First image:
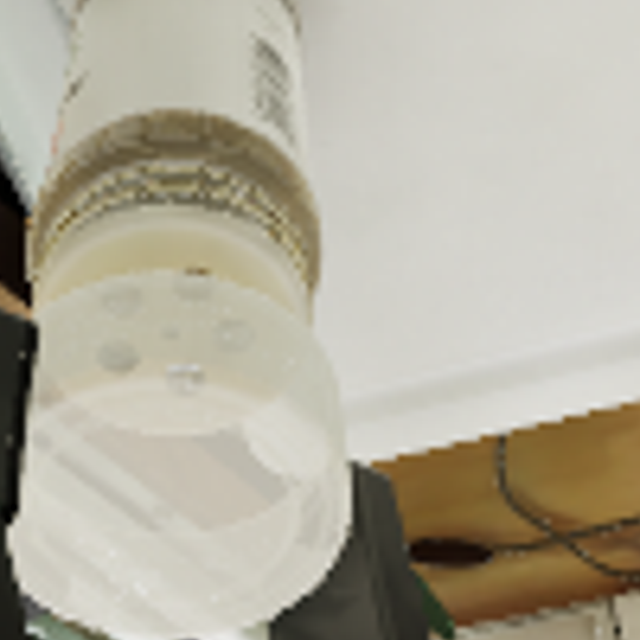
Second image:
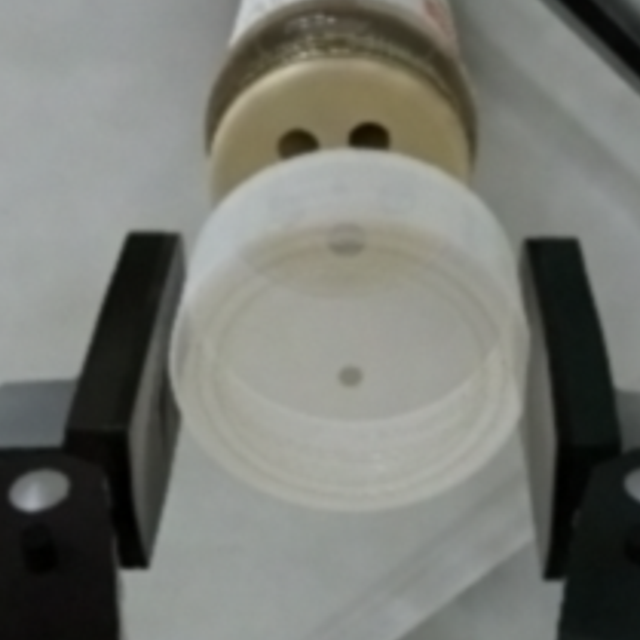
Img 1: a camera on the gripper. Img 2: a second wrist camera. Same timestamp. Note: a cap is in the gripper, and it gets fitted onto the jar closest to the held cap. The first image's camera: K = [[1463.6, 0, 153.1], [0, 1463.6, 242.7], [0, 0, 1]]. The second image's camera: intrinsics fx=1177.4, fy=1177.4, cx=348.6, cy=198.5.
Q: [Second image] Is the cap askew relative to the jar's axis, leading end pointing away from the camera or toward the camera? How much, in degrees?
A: toward, 1 degree

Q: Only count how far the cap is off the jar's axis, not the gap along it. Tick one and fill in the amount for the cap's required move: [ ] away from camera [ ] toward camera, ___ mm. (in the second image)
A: Toward camera, 4 mm

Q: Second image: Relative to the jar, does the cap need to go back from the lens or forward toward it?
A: Forward toward the lens, 4 mm.

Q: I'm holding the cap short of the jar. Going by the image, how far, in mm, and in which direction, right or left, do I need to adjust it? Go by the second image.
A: 3 mm, left

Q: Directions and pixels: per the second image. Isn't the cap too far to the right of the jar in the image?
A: Yes

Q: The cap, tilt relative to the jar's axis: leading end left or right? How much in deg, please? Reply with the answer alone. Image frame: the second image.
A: 0 degrees

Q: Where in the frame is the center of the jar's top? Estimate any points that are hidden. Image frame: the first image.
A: (170, 334)

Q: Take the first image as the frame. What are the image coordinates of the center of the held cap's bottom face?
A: (166, 413)

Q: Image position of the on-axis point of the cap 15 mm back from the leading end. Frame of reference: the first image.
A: (163, 497)

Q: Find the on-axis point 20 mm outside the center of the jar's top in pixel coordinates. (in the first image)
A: (166, 430)

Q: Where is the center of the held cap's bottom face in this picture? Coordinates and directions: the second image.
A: (352, 296)

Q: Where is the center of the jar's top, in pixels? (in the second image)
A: (339, 189)

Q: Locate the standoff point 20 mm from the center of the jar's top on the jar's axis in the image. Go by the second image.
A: (335, 257)

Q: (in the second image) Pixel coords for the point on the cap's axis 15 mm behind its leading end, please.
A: (350, 363)

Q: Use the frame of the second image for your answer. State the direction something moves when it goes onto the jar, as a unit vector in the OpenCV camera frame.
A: [0.02, -0.46, 0.89]

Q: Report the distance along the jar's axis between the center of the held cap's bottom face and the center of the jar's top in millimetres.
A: 23 mm

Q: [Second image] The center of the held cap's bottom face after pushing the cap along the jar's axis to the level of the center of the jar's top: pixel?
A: (355, 215)

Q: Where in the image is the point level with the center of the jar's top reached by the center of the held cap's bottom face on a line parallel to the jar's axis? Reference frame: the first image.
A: (170, 305)
